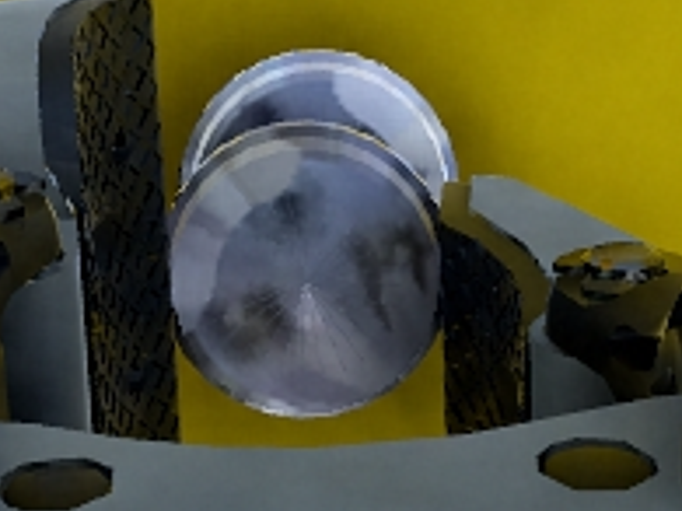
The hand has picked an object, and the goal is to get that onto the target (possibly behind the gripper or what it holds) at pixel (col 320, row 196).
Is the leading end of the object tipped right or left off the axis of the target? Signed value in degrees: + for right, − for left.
0

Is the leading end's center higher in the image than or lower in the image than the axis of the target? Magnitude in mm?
5.4 mm lower

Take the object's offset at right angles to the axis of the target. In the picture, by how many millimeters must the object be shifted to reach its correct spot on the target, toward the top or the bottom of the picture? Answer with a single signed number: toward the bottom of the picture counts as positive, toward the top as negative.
-5.4 mm

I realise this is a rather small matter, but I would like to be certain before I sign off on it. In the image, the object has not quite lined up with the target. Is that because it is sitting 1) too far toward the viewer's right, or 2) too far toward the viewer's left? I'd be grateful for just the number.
2

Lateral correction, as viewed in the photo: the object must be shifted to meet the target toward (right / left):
Right

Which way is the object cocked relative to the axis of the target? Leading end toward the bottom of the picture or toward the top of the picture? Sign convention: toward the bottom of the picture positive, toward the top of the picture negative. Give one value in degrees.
-4

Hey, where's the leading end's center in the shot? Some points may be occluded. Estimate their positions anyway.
(304, 263)

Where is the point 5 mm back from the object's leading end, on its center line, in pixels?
(305, 277)

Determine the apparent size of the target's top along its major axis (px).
256

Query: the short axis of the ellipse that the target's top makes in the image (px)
253

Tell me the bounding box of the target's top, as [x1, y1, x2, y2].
[192, 70, 446, 324]

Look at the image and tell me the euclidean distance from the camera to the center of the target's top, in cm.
18.8 cm

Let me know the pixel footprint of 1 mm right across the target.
11.0

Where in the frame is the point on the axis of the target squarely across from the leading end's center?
(320, 202)

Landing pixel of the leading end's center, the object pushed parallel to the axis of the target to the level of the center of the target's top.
(304, 256)

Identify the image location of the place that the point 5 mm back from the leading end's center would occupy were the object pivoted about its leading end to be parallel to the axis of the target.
(305, 273)
